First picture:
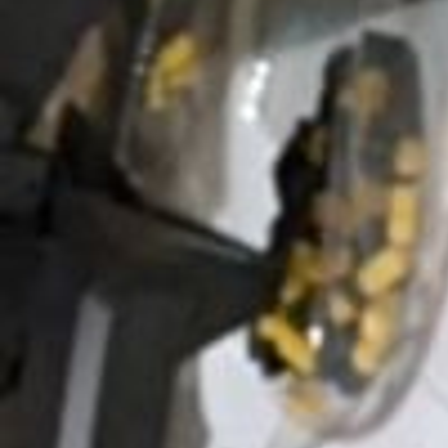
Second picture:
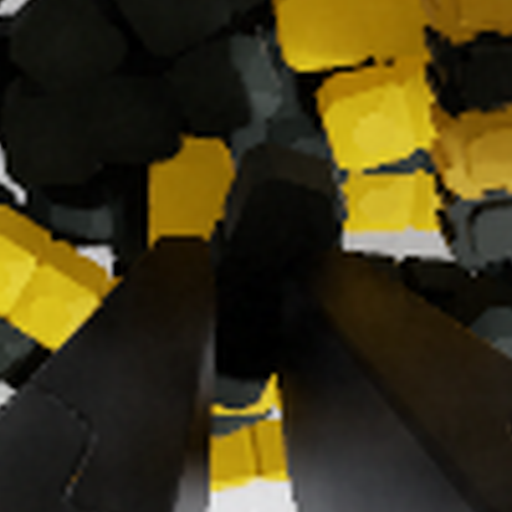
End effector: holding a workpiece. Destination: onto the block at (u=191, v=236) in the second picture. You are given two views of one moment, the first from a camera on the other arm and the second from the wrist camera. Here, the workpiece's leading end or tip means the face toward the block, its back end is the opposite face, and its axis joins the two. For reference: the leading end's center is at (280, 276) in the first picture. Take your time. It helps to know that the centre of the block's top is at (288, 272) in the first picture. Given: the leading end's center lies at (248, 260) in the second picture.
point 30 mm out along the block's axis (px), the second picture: (212, 444)
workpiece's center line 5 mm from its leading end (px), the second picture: (253, 291)
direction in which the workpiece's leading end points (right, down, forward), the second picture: [0.00, -0.49, 0.87]
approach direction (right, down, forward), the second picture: [-0.01, -0.47, 0.88]
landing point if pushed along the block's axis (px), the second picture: (243, 232)
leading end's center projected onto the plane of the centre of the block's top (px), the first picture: (294, 277)
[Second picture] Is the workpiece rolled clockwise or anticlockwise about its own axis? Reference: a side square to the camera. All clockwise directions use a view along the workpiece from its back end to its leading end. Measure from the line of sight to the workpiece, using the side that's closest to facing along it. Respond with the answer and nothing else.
clockwise
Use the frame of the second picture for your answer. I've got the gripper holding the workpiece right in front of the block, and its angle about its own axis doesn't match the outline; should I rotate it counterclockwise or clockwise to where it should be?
Rotate it 17° counterclockwise.
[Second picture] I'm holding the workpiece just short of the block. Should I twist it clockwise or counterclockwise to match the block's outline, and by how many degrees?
Counterclockwise, 17 degrees.
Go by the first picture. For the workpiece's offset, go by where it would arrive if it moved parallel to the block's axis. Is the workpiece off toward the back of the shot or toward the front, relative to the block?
Toward the front
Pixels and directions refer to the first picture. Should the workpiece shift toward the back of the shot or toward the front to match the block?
Toward the back
